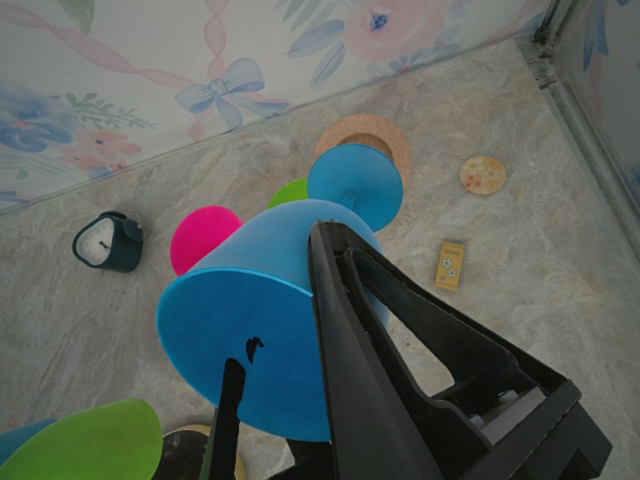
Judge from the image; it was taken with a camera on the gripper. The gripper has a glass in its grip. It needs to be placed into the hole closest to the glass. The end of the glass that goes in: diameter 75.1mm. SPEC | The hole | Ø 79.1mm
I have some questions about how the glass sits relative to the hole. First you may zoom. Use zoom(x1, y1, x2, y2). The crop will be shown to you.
zoom(150, 70, 540, 460)
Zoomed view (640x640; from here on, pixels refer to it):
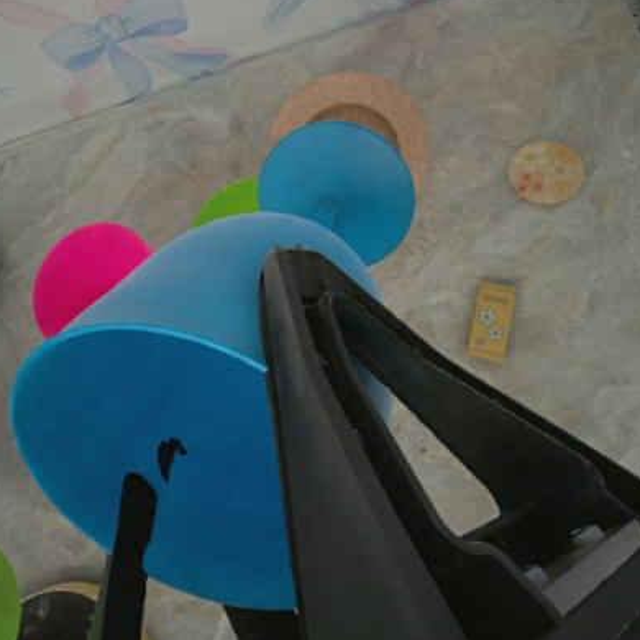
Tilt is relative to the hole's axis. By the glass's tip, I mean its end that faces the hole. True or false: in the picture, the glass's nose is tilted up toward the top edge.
True
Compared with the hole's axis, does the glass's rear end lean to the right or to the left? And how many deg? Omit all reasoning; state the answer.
Left, 10°
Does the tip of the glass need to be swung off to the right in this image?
No.
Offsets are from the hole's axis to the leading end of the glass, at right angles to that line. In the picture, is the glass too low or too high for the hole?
It's too high in the picture.
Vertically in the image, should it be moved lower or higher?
Lower
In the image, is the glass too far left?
Yes
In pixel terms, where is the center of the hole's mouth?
[346, 158]
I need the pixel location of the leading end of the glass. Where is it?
[333, 200]
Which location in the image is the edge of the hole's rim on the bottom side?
[343, 210]
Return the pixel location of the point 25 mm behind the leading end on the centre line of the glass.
[322, 221]
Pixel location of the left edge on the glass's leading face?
[258, 194]
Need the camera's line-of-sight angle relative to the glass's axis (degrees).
24°
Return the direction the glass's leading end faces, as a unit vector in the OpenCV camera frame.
[0.28, -0.48, 0.83]
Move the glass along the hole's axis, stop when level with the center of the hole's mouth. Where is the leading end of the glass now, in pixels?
[338, 153]
